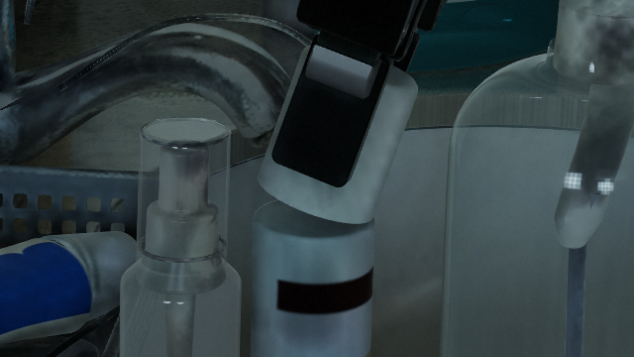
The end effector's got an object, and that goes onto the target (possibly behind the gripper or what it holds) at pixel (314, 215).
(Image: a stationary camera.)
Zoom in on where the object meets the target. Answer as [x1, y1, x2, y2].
[200, 90, 430, 320]
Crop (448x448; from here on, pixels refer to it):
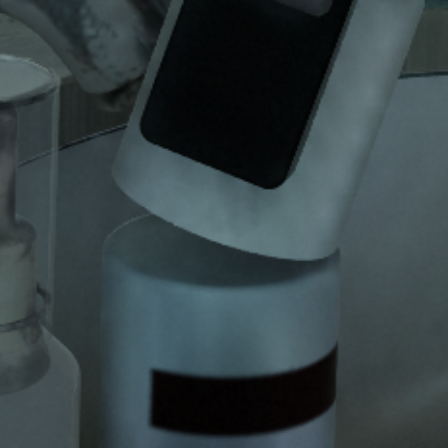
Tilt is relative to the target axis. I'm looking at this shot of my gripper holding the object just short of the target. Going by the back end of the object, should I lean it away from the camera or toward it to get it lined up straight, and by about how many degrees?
Toward the camera, 2°
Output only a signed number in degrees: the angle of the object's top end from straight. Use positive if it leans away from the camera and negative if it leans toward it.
2
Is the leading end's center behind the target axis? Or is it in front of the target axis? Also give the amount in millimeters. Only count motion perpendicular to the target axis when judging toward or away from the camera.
0 mm
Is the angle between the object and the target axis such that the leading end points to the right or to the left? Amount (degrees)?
Left, 17 degrees
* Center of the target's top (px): (222, 243)
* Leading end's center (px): (224, 208)
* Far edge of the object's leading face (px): (224, 172)
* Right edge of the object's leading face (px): (339, 245)
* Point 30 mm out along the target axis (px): (228, 44)
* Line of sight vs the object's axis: 73 degrees
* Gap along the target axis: 5 mm
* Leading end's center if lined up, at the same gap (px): (223, 208)
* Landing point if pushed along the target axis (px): (223, 243)
